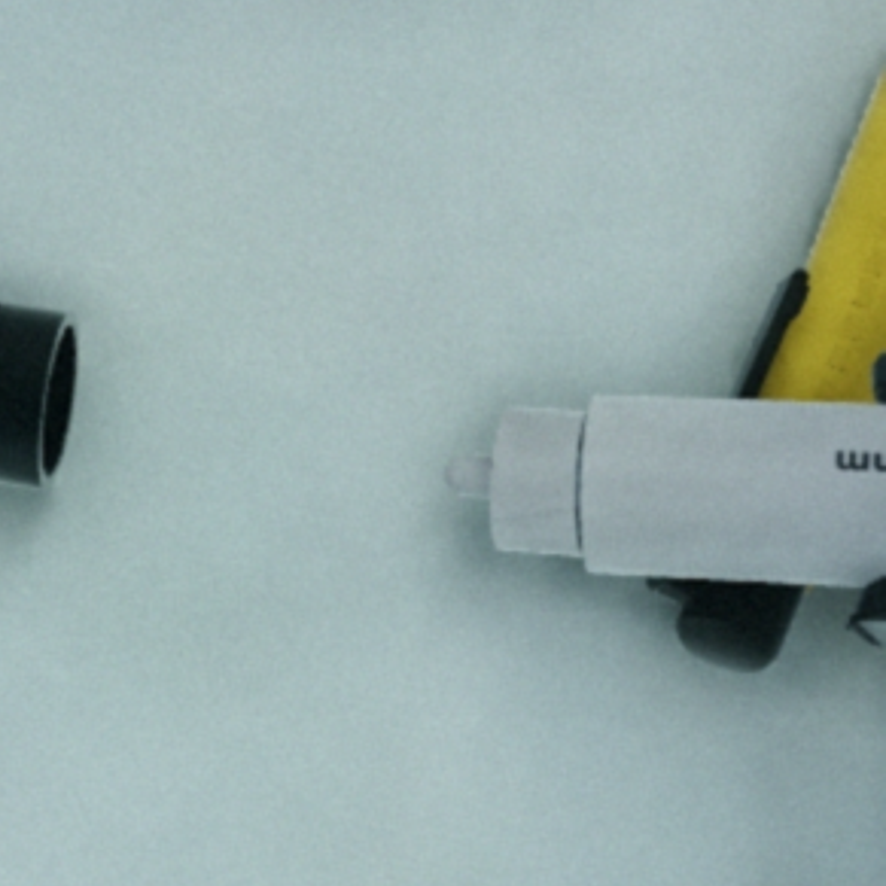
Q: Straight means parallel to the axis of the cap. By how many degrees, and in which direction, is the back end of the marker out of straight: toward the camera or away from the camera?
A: 10°, toward the camera
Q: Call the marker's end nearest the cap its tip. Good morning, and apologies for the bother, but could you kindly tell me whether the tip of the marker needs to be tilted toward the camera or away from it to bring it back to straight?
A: Toward
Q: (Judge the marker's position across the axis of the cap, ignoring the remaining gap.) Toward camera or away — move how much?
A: 5 mm toward the camera.
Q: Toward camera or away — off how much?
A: 5 mm away from the camera.
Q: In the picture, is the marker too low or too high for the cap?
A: It's too low in the picture.
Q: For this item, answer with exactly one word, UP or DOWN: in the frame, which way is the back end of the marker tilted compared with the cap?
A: UP
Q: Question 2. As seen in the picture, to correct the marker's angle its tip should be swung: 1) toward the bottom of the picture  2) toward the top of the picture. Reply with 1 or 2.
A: 2
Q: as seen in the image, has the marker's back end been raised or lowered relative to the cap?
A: it's been raised.
